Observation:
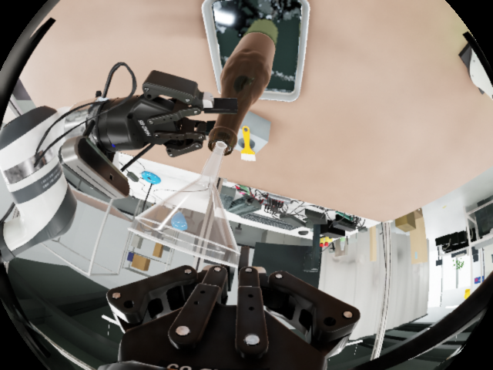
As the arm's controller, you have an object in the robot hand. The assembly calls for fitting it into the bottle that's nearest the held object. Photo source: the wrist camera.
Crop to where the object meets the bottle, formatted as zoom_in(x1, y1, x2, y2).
zoom_in(180, 100, 280, 200)
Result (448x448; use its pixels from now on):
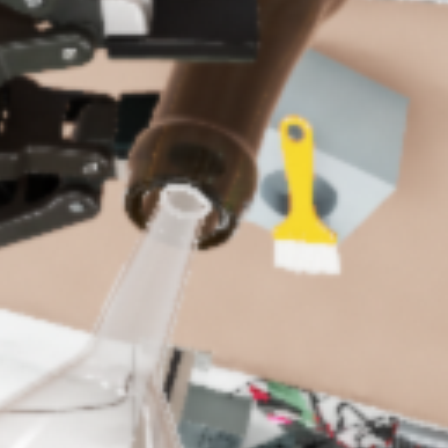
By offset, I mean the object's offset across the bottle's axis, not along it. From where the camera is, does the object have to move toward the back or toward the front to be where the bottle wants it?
back
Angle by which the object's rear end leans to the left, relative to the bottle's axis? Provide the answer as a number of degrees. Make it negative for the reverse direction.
3
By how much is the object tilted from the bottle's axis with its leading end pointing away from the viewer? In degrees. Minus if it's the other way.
-2
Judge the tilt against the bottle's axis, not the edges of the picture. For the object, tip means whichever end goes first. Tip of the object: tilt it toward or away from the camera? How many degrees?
Away, 2°
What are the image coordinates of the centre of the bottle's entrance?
(179, 216)
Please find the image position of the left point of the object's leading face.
(160, 190)
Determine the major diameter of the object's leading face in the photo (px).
54
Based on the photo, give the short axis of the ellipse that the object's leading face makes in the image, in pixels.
31
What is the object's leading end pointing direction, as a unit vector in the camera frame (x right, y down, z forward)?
[0.24, -0.87, 0.43]
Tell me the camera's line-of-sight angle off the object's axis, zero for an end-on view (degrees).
55
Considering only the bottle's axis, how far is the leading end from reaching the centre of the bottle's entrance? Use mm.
2 mm
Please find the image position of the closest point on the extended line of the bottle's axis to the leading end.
(176, 223)
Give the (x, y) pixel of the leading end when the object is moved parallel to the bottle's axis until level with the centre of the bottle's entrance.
(188, 191)
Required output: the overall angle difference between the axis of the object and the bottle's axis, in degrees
4
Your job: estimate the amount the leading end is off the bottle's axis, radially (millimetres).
10
